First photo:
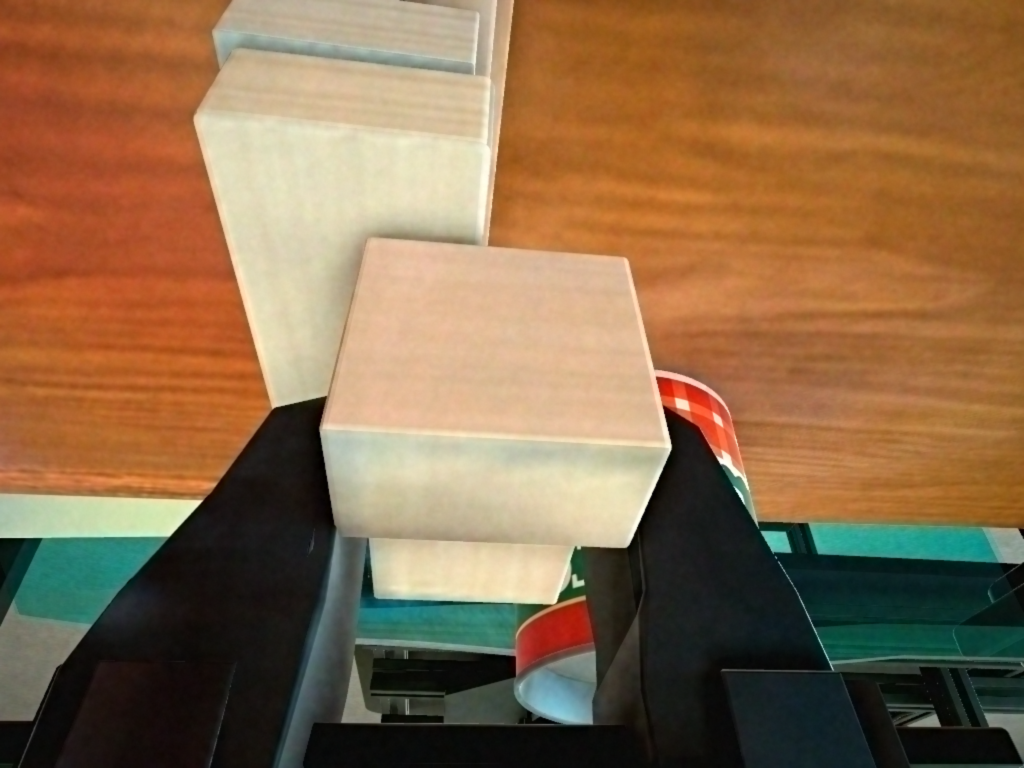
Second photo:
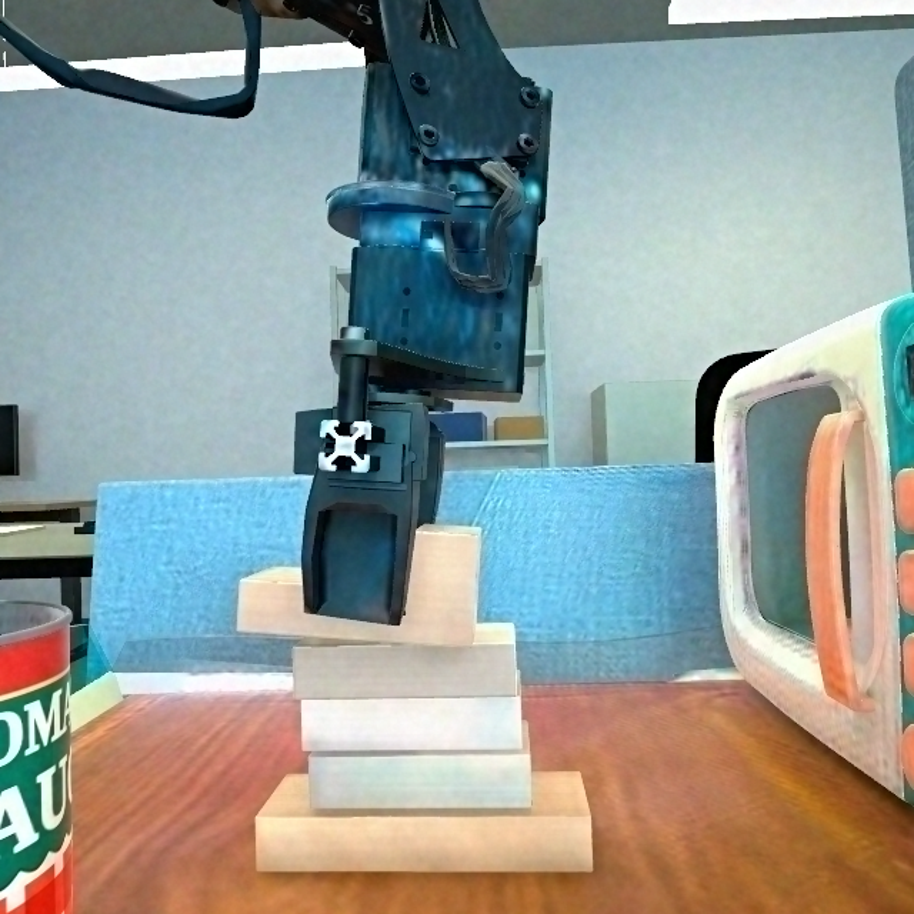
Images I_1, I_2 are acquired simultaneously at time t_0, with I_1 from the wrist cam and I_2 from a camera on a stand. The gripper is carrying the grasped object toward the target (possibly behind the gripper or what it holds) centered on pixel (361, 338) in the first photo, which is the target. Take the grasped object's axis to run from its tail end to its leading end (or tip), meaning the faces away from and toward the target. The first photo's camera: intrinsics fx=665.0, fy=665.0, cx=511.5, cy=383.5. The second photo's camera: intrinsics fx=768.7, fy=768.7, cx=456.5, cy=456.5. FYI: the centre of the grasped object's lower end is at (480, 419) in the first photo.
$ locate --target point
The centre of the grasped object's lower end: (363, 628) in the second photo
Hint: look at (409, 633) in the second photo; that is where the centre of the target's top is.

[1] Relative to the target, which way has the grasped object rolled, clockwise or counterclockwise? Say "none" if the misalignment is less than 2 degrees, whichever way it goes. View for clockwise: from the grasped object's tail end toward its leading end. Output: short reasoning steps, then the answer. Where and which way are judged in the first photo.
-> Across its leading end, its midline runs from (376, 413) to (582, 425)
Matched to the target, that would run from (376, 413) to (581, 426)
So it's rolled about 1° counterclockwise
Answer: none
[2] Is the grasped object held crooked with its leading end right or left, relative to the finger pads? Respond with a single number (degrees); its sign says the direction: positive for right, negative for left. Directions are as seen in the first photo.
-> 0
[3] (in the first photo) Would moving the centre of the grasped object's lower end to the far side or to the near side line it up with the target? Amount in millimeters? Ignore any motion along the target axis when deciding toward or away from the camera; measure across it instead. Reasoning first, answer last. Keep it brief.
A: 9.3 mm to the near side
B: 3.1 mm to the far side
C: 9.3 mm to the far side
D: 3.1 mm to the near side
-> The first photo: leading end at (480, 419), target at (361, 338)
The second photo: leading end at (363, 628), target at (409, 633)
Let g be the gap along the axis, d the offset away from the first photo's camera, and s the offset to the right in the first photo
s ≈ 17.4 mm
In the first photo it looks 8.2 mm out along the axis: 0.75 g + 0.66 d - 0.08 s = 8.2
In the second photo it looks -12.2 mm across the axis (right is positive): -0.98 d - 0.18 s = -12.2
Solving: g = 4.6 mm, d = 9.3 mm
Answer: A
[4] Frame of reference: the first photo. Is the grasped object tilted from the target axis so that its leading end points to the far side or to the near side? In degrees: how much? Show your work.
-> Leading end at (480, 419)
20 mm back along its center line: (477, 542)
If it were straight, that would be at (476, 549)
The difference has a component of 6.5 px to the near side
At about 3.67 px/mm, that's 6.5 / 3.67 = 1.8 mm
Its tail end leans asin(1.8 / 20) = 5° that way, so its leading end points to the far side
Answer: 5 degrees to the far side
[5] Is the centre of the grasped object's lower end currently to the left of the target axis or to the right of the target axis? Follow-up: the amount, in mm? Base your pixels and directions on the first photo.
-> 17.4 mm right
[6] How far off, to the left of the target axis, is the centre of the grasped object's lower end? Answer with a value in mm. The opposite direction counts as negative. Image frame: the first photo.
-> -17.4
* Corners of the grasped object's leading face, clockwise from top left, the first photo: (365, 233), (629, 254), (551, 534), (383, 527)
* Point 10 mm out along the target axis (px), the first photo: (350, 397)
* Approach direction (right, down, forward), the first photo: [-0.01, -0.78, 0.63]
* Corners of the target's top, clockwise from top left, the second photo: (289, 646), (317, 624), (515, 620), (516, 642)
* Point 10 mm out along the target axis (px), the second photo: (408, 598)
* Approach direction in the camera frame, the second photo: [0.03, 1.00, -0.02]
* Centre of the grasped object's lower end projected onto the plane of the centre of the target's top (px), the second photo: (363, 646)
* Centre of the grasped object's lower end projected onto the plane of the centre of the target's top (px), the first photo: (481, 393)
